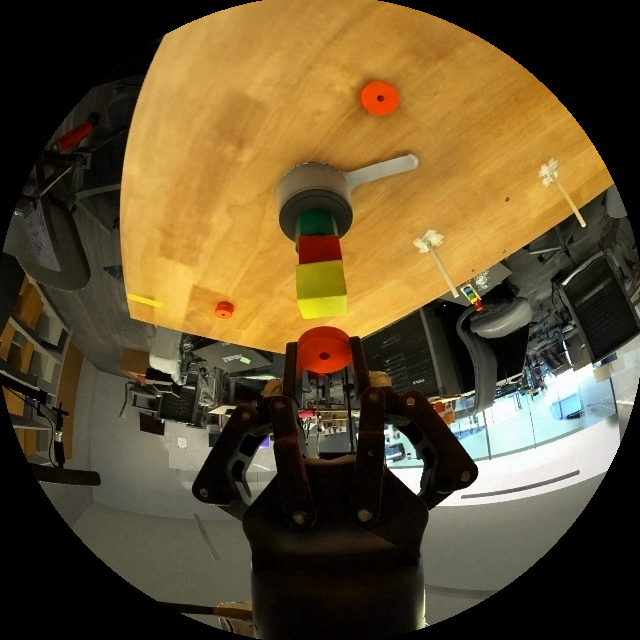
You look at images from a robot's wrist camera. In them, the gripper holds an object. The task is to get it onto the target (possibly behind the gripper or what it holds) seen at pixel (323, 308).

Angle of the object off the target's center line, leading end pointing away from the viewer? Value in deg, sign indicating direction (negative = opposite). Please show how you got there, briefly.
Leading end at (324, 345)
10 mm back along its center line: (324, 356)
If it were straight, that would be at (325, 359)
The difference has a component of 1.8 px toward the viewer
At about 0.49 px/mm, that's 1.8 / 0.49 = 3.7 mm
Its tail end leans asin(3.7 / 10) = 22° that way, so its leading end points away from the viewer
=> +22
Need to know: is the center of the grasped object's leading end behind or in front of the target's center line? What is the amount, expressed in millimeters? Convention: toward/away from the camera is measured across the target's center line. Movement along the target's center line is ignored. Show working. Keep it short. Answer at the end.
Leading end at (324, 345), target at (323, 308)
Gap along the axis ≈ 27.3 mm
Pushed straight on, it lands at (321, 310)
Its miss has a component of 1.6 px away from the viewer
Scale that way ≈ 0.72 px/mm
Offset = 1.6 / 0.72 = 2.2 mm
=> Behind, 2.2 mm
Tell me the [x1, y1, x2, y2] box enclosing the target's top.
[296, 294, 347, 320]
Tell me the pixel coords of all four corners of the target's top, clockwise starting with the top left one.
(296, 300), (347, 294), (347, 315), (303, 320)
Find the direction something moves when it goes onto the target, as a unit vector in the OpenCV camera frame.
[-0.07, -0.88, 0.48]
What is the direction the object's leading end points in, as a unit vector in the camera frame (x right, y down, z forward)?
[-0.03, -0.65, 0.76]
